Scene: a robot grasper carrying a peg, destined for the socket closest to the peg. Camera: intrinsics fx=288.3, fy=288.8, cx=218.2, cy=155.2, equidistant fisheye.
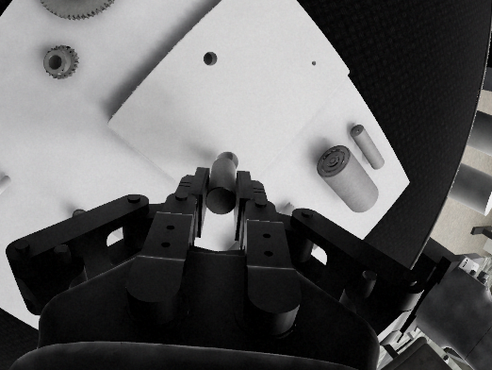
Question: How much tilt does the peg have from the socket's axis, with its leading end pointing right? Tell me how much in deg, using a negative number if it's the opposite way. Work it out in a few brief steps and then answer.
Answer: Leading end at [223, 168]
30 mm back along its center line: [222, 186]
If it were straight, that would be at [237, 186]
The difference has a component of 14.7 px left
At about 1.73 px/mm, that's 14.7 / 1.73 = 8.5 mm
Its tail end leans asin(8.5 / 30) = 16° that way, so its leading end points right
So: 16
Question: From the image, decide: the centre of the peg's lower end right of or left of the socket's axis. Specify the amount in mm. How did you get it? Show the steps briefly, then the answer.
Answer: Leading end at [223, 168], socket at [226, 163]
Gap along the axis ≈ 10.9 mm
Pushed straight in, it lands at [219, 163]
Its miss has a component of 7.0 px left
Scale that way ≈ 1.4 px/mm
Offset = 7.0 / 1.4 = 5.0 mm
So: Left, 5.0 mm
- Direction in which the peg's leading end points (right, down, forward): [0.05, -0.29, 0.96]
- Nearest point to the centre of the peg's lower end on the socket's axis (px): [231, 168]
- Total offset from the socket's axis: 5.0 mm
